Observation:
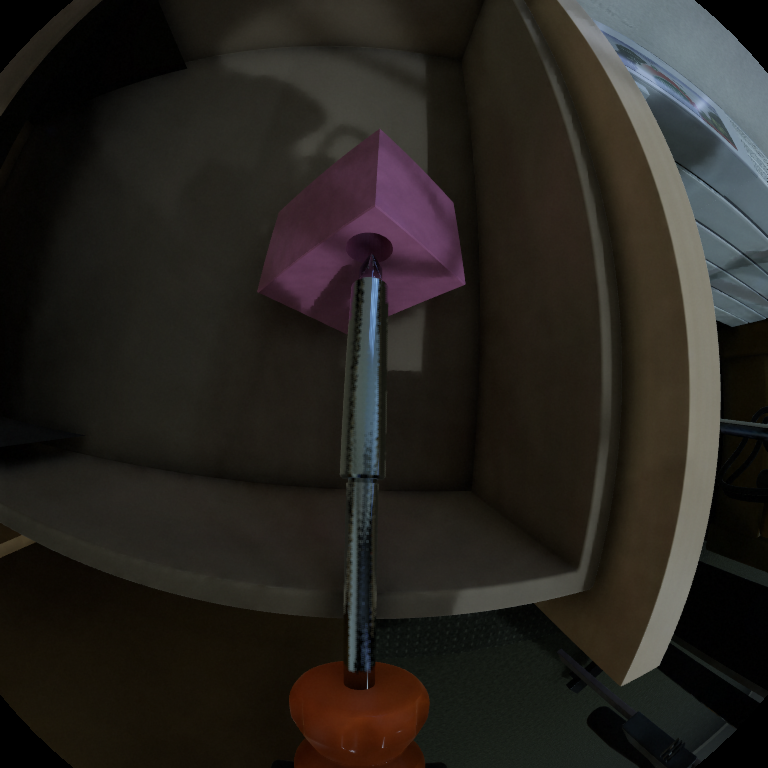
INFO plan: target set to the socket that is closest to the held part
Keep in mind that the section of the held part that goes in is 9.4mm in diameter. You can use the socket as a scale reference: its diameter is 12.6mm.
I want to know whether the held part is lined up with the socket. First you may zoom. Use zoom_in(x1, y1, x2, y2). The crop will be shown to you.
zoom_in(280, 220, 450, 390)
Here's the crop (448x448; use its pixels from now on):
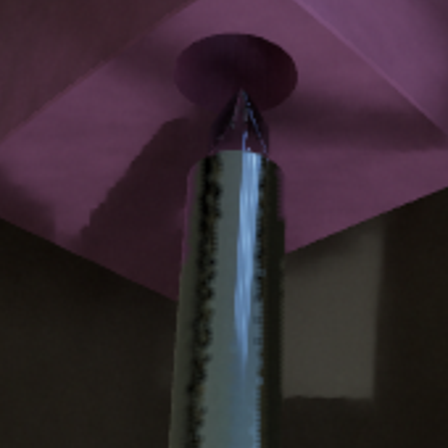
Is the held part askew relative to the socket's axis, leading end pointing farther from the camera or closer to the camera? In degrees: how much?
1° farther
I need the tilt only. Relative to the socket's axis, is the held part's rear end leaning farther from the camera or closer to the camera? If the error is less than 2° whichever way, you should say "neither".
neither
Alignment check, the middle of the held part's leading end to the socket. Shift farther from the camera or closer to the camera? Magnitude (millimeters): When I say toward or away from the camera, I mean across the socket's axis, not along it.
2.1 mm closer
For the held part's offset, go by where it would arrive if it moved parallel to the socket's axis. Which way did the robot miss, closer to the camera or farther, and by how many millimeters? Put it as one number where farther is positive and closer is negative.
+2.1 mm
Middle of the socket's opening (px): [235, 76]
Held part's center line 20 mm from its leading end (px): [233, 255]
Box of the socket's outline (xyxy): [172, 33, 297, 114]
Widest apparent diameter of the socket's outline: 125 px
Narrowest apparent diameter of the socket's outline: 82 px
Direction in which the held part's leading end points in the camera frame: [0.02, -0.94, 0.34]
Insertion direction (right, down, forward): [0.02, -0.94, 0.33]
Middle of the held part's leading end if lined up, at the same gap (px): [235, 78]
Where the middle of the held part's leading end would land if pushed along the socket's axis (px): [241, 89]
